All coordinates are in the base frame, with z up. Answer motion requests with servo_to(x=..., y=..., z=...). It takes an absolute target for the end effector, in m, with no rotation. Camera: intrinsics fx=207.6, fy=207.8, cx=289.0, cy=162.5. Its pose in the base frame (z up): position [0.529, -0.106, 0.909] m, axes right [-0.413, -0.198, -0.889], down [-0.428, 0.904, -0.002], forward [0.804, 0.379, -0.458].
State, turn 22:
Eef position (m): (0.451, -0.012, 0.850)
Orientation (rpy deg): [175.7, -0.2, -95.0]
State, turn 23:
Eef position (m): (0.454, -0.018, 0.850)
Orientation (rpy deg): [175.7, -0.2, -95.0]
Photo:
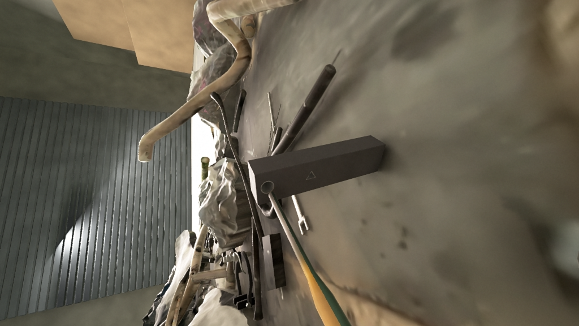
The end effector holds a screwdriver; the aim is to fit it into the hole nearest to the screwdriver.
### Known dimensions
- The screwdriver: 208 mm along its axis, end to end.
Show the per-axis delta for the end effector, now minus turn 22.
(0.003, -0.006, 0.000)
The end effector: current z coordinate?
0.850 m
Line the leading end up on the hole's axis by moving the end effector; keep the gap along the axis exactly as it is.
servo_to(x=0.454, y=-0.022, z=0.852)
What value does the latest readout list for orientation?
[175.7, -0.2, -95.0]
